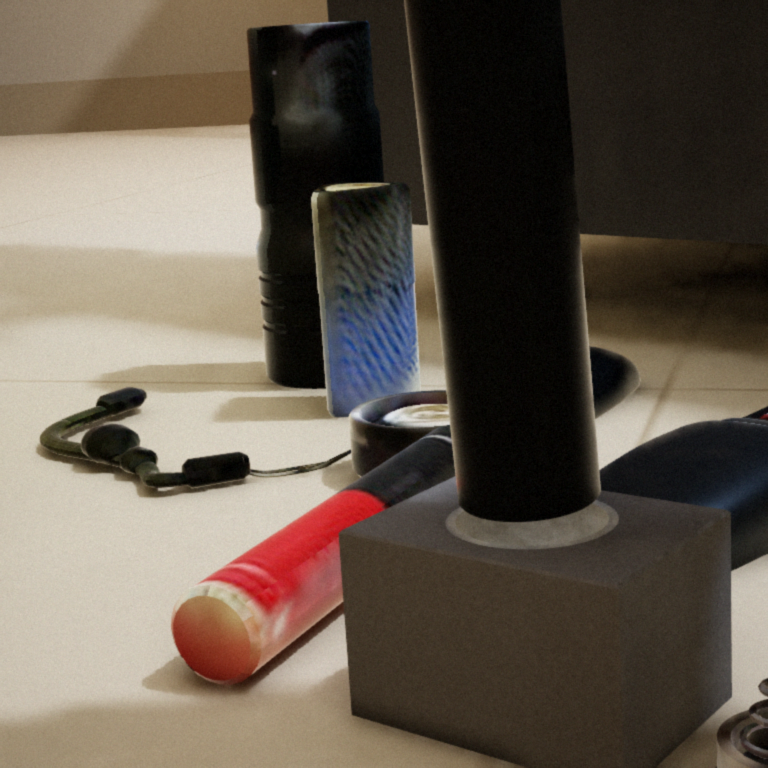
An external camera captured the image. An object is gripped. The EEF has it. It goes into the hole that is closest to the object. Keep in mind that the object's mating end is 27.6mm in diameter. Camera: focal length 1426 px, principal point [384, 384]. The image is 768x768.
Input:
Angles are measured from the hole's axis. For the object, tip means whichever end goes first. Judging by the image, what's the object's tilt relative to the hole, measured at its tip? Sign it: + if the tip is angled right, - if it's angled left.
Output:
3°
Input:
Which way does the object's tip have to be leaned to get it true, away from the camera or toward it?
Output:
Toward
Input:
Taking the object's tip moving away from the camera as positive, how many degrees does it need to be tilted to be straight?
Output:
-2°
